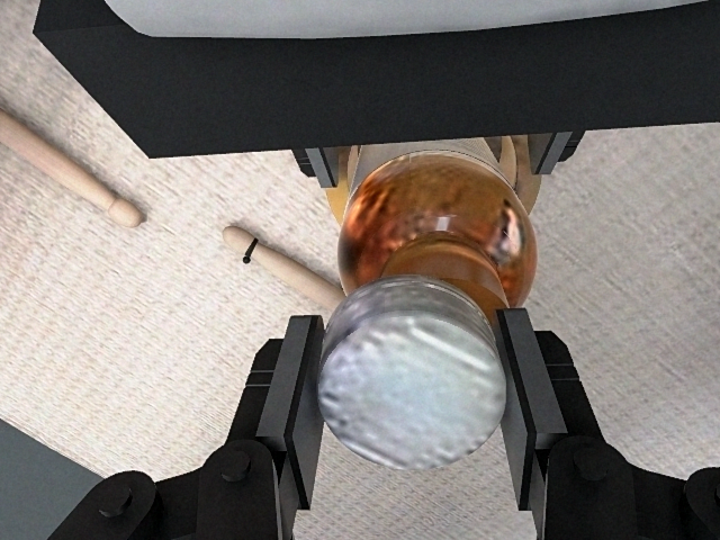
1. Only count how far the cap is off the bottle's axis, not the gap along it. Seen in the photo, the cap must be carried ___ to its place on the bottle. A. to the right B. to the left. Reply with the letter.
A
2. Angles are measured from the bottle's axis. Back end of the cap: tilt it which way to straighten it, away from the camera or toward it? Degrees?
Away from the camera, 4°
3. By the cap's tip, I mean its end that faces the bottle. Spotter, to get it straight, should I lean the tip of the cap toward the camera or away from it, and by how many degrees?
Toward the camera, 4°
